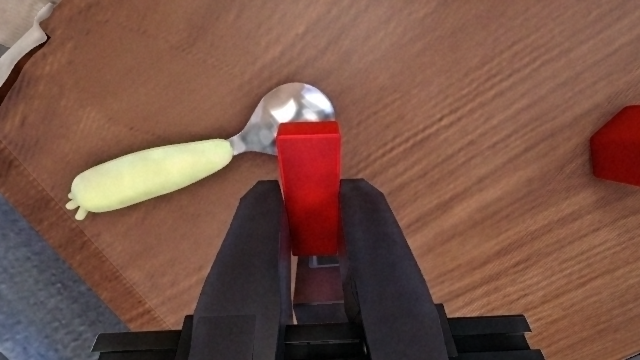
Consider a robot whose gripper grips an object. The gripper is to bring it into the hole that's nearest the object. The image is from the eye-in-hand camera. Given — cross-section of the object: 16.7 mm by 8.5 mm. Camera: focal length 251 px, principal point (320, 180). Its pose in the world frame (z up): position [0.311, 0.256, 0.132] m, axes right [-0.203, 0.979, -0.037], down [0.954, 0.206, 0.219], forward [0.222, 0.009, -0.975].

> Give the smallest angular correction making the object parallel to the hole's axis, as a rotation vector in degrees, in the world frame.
[4, -6, 5]
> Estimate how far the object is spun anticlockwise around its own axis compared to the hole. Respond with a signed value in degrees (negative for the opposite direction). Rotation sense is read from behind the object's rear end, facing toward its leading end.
1
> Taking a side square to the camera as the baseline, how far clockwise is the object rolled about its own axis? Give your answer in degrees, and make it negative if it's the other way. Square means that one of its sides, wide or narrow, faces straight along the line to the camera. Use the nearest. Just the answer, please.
2
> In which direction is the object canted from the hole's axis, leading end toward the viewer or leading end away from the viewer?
Away
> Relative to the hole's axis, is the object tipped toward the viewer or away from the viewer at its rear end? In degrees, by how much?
Toward, 7°
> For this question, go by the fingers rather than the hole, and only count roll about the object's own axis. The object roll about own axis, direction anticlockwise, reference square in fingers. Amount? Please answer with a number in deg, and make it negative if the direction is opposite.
-1
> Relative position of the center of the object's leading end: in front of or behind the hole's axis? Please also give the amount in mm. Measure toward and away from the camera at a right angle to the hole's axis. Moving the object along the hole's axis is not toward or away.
Behind, 0.7 mm
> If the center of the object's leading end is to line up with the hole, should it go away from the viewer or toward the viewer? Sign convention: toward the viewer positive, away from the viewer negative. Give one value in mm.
0.7
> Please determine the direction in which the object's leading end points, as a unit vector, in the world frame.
[0.89, 0.19, -0.41]
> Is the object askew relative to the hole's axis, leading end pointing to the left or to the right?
Left
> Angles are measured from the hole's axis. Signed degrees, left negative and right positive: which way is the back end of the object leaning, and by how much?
+5°
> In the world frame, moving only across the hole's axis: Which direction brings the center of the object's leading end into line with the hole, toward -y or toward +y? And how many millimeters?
+y, 8.1 mm
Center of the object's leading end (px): (314, 247)
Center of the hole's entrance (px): (338, 252)
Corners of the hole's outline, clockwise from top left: (313, 244), (361, 240), (365, 261), (312, 265)
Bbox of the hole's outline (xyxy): [312, 240, 365, 265]
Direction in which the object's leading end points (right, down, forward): [0.02, 0.80, 0.60]
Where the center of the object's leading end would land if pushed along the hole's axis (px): (316, 254)
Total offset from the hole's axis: 8.5 mm
